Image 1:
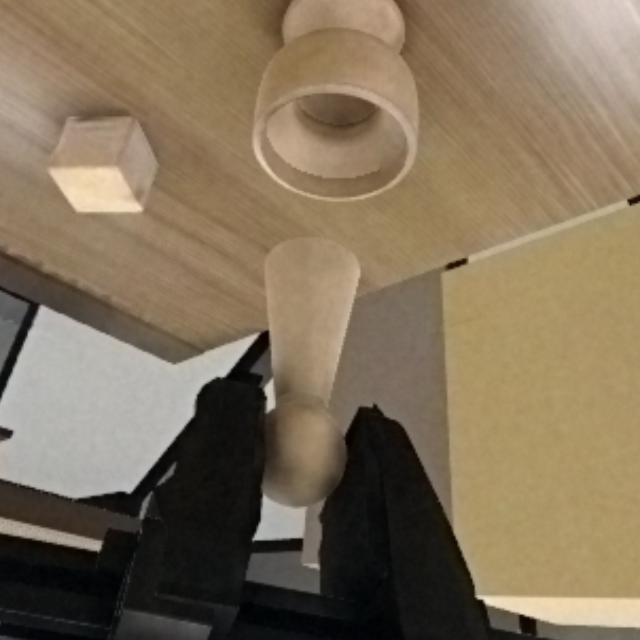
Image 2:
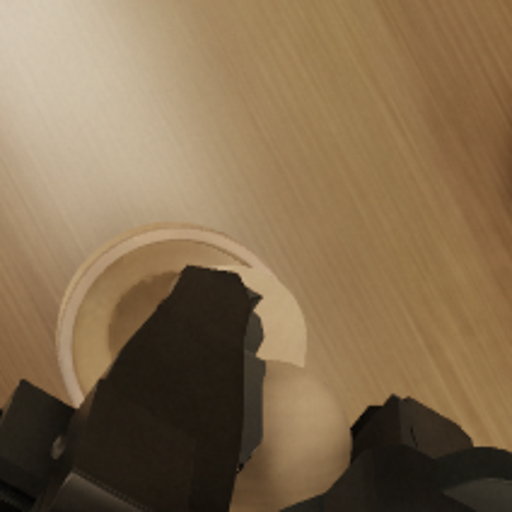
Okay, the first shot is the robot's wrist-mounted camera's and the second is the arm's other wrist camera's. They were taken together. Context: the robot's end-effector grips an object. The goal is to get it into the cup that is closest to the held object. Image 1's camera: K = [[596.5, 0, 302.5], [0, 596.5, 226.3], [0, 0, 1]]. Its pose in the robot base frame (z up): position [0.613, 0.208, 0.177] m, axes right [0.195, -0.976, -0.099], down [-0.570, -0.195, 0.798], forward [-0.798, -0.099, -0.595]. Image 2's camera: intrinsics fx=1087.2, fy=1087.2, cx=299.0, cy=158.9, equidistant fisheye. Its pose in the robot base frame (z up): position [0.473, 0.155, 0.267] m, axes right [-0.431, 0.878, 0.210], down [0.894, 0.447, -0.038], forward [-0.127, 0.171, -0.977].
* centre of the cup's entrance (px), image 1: x=333, y=149
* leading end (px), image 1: x=312, y=268
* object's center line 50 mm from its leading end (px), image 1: x=296, y=455
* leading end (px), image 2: x=230, y=339
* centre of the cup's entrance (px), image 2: x=180, y=347
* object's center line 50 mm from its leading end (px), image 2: x=267, y=445
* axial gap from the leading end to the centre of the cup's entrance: 37 mm
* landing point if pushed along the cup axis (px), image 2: x=202, y=316
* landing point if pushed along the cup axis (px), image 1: x=323, y=165
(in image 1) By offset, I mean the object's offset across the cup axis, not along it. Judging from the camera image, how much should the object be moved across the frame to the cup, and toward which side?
3 mm toward the right
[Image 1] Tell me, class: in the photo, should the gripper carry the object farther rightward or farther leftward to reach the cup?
It should carry it farther rightward.
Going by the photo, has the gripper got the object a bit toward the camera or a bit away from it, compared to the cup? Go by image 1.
A bit away from the camera, 7 mm.
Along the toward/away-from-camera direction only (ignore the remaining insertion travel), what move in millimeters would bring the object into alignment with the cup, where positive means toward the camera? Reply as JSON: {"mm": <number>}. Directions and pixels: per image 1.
{"mm": 7}
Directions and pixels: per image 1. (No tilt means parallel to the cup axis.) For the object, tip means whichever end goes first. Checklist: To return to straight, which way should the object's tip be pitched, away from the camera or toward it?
The tip should be pitched 8° toward the camera.
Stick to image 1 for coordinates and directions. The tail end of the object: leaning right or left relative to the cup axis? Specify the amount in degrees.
right, 1°
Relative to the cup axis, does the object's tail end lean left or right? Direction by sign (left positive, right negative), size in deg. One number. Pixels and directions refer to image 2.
3
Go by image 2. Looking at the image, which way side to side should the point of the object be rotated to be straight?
Left
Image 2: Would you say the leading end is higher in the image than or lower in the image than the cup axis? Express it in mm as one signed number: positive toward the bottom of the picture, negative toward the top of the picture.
-6
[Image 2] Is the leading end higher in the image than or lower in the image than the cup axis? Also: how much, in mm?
higher, 6 mm
